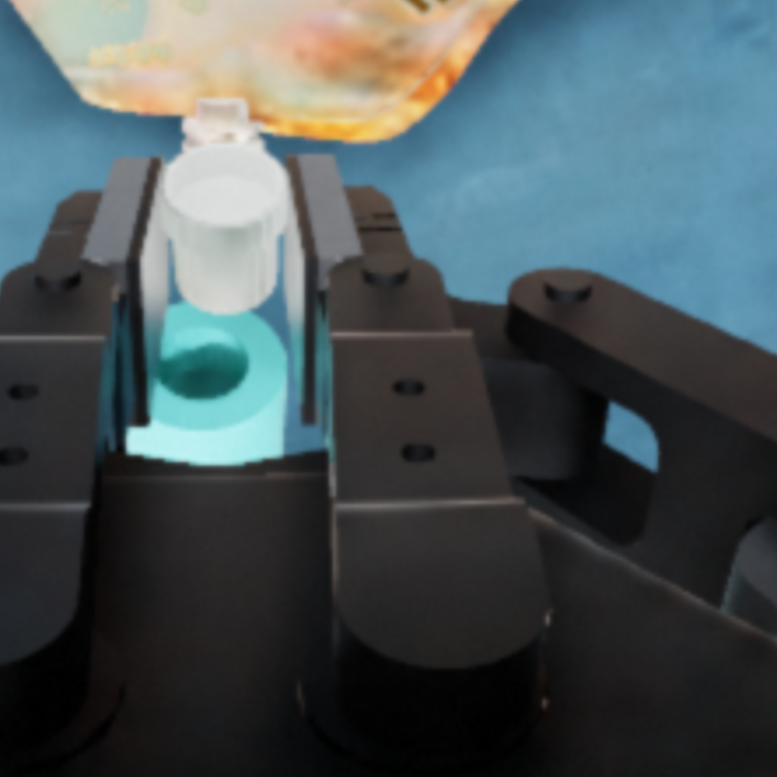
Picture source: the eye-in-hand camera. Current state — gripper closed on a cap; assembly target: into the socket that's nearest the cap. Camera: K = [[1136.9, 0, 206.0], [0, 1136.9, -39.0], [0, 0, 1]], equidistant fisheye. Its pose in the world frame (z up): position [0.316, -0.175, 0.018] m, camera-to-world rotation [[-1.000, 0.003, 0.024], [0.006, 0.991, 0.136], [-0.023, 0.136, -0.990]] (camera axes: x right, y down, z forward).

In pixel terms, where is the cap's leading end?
(226,278)
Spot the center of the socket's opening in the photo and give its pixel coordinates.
(201,363)
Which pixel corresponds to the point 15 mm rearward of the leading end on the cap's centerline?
(224,203)
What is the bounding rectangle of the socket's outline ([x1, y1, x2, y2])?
[153, 327, 249, 400]
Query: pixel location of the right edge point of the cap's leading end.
(277,276)
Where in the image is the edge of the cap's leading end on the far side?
(225,242)
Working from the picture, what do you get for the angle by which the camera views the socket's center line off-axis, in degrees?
38°
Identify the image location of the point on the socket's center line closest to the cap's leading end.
(198,265)
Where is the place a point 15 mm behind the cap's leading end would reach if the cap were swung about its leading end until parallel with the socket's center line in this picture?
(225,204)
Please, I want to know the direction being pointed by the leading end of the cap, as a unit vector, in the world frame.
[-0.02, 0.92, -0.40]
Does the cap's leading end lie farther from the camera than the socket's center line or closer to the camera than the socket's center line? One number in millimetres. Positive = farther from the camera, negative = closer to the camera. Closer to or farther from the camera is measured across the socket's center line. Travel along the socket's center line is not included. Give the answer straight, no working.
-2.8
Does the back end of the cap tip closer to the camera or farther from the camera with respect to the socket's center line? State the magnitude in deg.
0°
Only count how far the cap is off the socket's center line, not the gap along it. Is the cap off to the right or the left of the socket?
It's off to the right.
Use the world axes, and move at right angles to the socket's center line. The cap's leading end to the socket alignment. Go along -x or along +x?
+x
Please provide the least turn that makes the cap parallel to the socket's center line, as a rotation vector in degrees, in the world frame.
[0, 0, -1]
